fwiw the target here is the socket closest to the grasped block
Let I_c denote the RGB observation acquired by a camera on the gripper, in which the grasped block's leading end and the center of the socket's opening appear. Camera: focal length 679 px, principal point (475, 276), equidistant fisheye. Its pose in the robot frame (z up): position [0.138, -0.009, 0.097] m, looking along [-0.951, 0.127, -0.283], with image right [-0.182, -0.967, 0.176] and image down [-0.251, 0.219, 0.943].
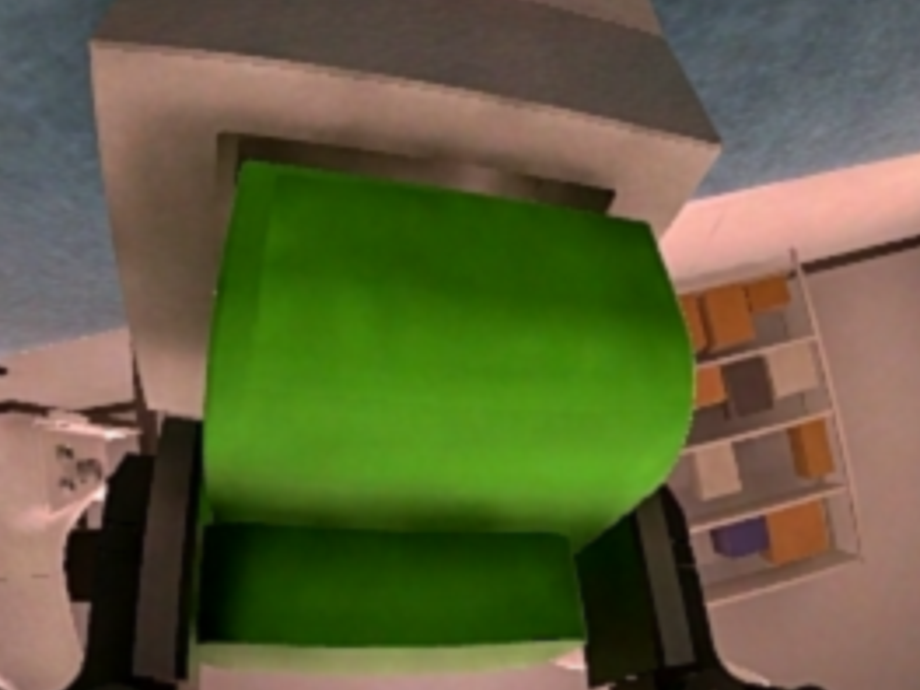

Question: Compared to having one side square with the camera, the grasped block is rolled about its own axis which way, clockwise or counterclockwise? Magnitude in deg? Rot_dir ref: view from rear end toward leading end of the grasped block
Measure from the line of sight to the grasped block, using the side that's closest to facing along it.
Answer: clockwise, 14.7°
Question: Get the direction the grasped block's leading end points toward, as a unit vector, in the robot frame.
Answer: [-0.41, 0.02, -0.91]
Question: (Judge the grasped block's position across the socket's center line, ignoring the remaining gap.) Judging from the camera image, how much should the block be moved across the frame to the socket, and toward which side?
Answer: 4.2 mm toward the left
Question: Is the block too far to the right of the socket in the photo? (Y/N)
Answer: Y
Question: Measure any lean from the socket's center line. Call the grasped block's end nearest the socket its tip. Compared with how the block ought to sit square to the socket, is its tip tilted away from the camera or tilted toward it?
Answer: Away from the camera
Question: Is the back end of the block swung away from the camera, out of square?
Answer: No
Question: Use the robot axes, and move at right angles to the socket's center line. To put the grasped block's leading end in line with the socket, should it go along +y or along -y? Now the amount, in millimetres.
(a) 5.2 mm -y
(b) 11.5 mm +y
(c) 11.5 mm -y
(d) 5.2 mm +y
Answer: d
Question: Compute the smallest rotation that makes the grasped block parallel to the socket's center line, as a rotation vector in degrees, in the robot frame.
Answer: [-1, -2, 0]
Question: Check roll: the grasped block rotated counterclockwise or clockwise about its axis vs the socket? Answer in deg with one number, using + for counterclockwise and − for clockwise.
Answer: -0.5
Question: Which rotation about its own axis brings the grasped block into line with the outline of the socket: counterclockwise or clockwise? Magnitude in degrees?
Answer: counterclockwise, 0.5°
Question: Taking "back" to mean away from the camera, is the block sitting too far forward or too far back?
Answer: too far forward
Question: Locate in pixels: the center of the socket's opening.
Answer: (387, 292)
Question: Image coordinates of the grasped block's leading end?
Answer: (412, 324)
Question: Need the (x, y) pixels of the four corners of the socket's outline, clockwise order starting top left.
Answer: (216, 130), (619, 190), (496, 391), (217, 367)
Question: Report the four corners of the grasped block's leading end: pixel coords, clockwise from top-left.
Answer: (242, 156), (652, 220), (516, 422), (232, 400)
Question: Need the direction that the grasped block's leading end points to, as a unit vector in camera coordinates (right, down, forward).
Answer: [-0.10, -0.75, 0.65]
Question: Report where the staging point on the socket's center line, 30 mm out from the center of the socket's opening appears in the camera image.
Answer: (391, 440)
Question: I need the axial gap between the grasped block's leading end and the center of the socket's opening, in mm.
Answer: 10.1 mm
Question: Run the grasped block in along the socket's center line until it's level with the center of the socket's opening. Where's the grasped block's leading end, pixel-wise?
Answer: (410, 278)
